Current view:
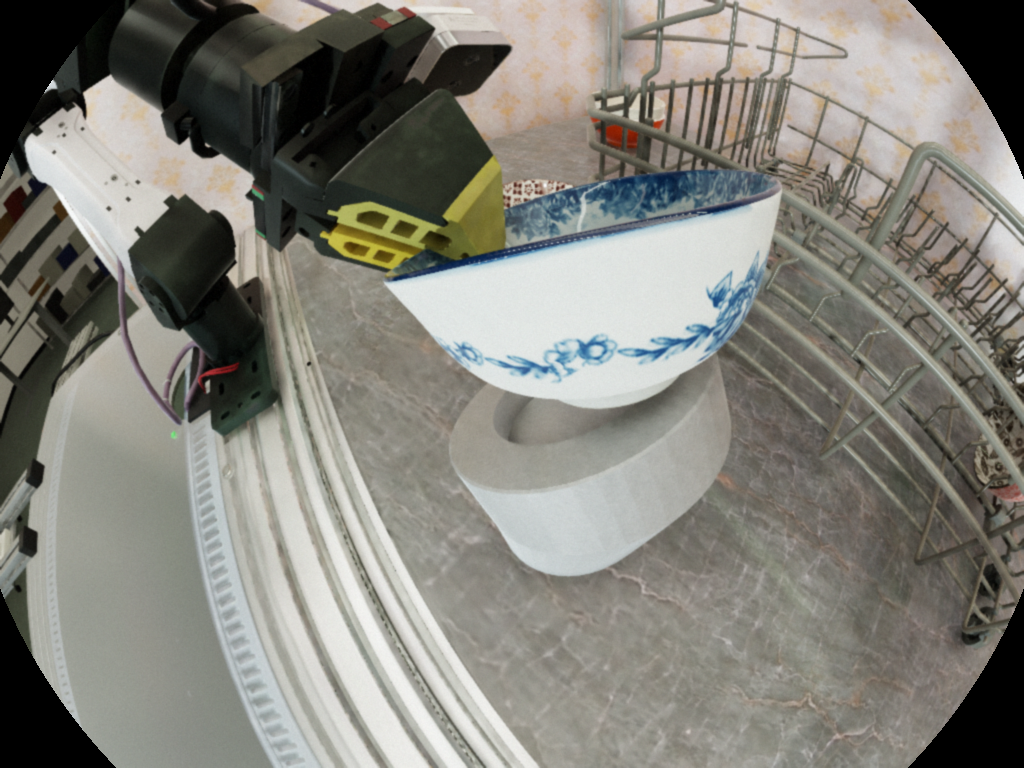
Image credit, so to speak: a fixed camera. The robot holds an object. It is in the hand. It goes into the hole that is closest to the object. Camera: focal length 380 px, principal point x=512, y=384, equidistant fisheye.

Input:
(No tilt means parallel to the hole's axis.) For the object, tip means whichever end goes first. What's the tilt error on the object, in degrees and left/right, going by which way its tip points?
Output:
8° left

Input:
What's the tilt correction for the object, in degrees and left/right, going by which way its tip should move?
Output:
8° right

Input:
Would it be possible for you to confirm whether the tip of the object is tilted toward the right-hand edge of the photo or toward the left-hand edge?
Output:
It is tilted toward the left-hand edge.

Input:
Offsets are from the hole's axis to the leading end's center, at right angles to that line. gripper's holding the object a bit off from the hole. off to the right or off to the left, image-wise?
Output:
to the right

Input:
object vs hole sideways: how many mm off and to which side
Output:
16 mm, right

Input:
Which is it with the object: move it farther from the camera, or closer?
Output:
Move it farther from the camera, 13 mm.

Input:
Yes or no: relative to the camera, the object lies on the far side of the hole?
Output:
No

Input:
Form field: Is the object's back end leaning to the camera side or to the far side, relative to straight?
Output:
The back end leans 4° to the camera side.

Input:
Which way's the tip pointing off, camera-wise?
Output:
Away from the camera.
